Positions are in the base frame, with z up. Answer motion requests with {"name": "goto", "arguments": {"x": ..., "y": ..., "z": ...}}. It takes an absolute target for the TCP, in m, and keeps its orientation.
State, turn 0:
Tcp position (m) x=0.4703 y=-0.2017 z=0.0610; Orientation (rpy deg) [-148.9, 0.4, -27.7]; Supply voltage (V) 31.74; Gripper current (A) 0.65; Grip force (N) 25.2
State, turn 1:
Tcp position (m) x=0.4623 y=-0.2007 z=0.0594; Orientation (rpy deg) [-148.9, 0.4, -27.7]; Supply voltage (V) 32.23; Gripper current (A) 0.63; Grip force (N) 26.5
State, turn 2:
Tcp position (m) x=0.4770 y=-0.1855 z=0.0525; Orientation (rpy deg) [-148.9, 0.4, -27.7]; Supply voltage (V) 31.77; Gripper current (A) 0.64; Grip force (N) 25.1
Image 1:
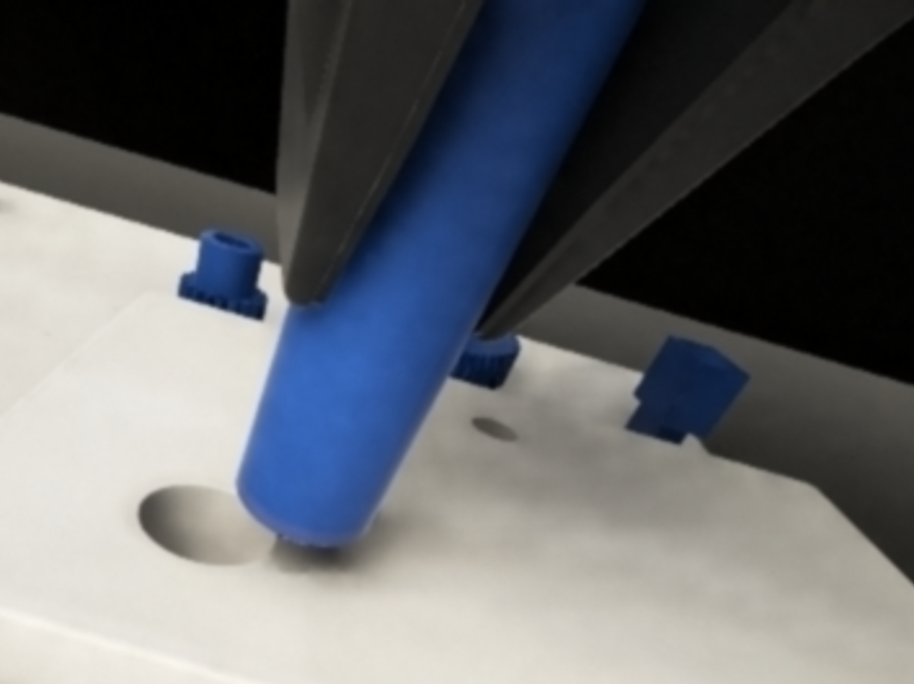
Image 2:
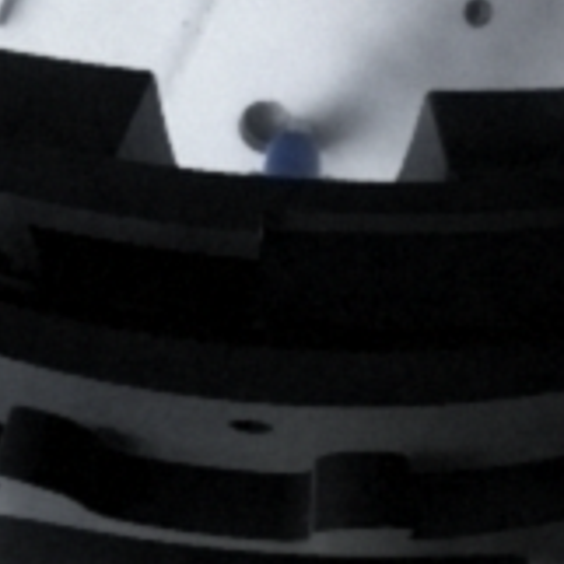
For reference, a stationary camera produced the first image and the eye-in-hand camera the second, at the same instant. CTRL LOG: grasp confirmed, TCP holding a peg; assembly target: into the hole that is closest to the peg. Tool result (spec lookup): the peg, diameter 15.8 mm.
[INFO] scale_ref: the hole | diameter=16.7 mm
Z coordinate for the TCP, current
0.0525 m

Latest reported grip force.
25.1 N

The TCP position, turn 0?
x=0.4703 y=-0.2017 z=0.0610
